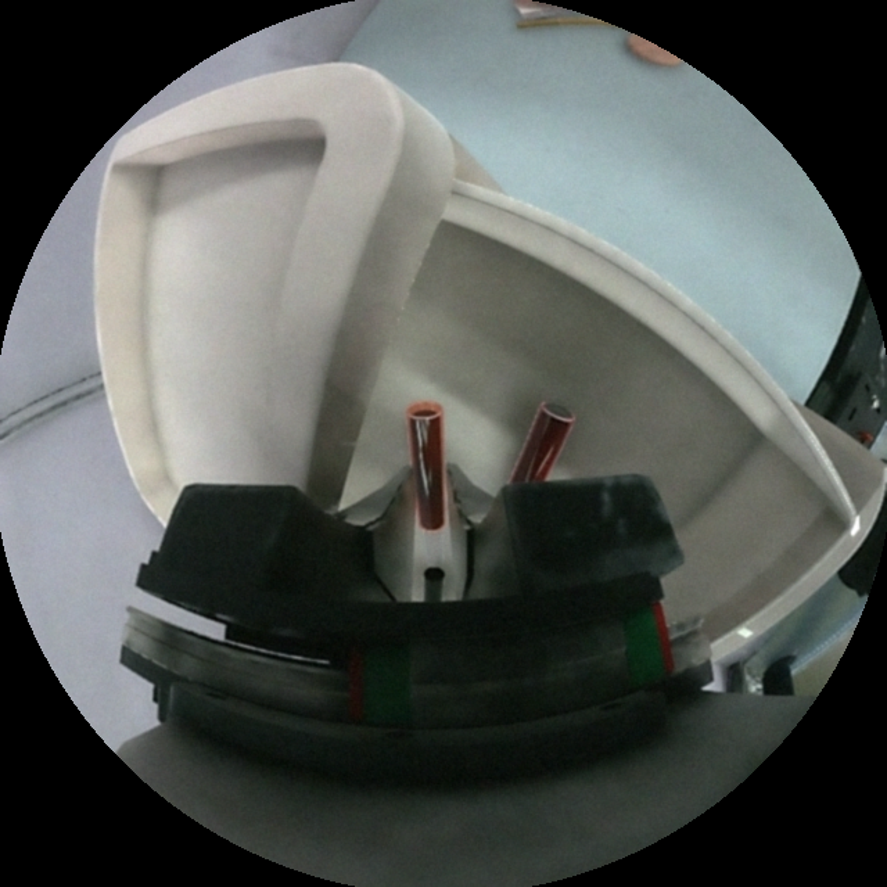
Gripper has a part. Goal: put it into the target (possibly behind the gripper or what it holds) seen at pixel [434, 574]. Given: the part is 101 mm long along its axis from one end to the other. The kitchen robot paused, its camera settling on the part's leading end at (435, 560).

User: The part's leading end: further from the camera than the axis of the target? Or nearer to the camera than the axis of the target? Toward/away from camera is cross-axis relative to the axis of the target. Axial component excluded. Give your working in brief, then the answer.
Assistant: Leading end at (435, 560), target at (434, 574)
Gap along the axis ≈ 15.5 mm
Pushed straight in, it lands at (434, 577)
Its miss has a component of 2.9 px nearer to the camera
Scale that way ≈ 1.19 px/mm
Offset = 2.9 / 1.19 = 2.4 mm
Answer: nearer
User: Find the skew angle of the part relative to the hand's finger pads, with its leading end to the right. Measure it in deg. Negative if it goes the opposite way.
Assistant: 0
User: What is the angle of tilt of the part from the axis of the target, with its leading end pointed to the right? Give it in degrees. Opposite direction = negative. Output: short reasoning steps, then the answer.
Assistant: Leading end at (435, 560)
50 mm back along its center line: (430, 502)
If it were straight, that would be at (438, 493)
The difference has a component of 7.2 px to the left
At about 2.03 px/mm, that's 7.2 / 2.03 = 3.5 mm
Its tail end leans asin(3.5 / 50) = 4° that way, so its leading end points to the right
Answer: 4
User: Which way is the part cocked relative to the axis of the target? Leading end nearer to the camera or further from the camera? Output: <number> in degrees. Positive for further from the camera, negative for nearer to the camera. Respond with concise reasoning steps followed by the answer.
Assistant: If it were straight, the part would be seen about 42° from end-on
It's seen about 35° from end-on
Its tail end leans 42 - 35 = 7° nearer to the camera, so its leading end points further from the camera
Answer: 7
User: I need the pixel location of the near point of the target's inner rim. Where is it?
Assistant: (433, 581)
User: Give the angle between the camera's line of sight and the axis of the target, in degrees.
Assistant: 40
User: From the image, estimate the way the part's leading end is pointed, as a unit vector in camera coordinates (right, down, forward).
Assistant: [0.02, 0.83, 0.56]
